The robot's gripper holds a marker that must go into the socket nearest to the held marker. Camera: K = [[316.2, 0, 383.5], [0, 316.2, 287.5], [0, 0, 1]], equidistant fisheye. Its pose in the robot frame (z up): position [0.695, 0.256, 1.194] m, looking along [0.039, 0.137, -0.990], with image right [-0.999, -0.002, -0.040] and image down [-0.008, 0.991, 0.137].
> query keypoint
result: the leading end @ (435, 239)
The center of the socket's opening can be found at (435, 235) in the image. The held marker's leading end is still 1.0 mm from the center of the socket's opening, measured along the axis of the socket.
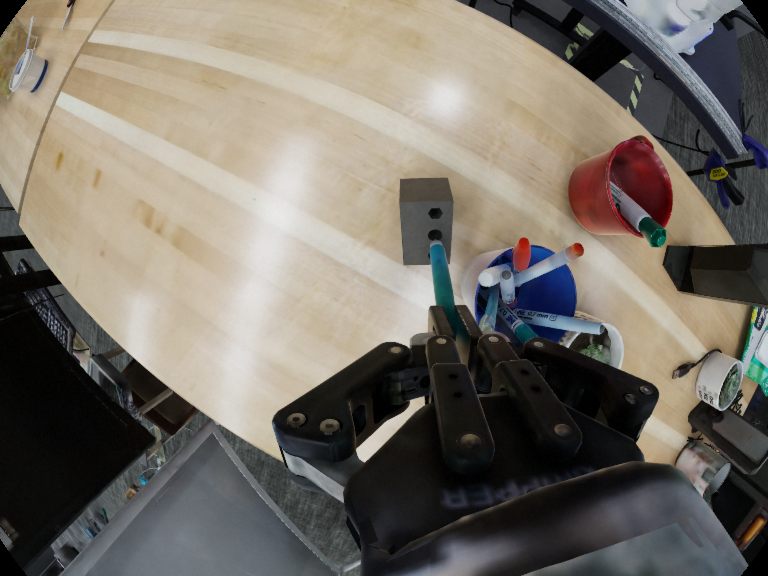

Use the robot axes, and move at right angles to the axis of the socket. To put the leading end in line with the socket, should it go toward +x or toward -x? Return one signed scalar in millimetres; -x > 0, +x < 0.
-0.3
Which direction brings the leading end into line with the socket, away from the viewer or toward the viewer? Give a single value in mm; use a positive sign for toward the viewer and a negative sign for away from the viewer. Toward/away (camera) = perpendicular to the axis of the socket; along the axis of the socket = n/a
+3.2
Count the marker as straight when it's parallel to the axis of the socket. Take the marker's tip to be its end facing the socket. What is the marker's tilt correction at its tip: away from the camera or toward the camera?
The tip needs 7° toward the camera.
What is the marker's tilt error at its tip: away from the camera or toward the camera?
The tip is off by 7° away from the camera.
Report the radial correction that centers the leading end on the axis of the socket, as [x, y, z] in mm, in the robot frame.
[0.3, -2.5, 2.0]
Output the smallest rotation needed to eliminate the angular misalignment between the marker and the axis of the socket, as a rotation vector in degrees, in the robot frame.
[-7, 0, 0]
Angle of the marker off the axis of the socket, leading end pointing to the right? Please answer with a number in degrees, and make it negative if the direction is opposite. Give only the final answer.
-2
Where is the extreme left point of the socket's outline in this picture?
(427, 236)
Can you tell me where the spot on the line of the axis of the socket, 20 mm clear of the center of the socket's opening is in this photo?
(437, 252)
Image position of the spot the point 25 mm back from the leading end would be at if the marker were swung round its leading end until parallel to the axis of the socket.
(437, 262)
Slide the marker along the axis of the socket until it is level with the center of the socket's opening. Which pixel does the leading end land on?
(435, 238)
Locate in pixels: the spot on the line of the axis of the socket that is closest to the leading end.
(435, 236)
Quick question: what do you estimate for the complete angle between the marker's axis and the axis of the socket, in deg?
7
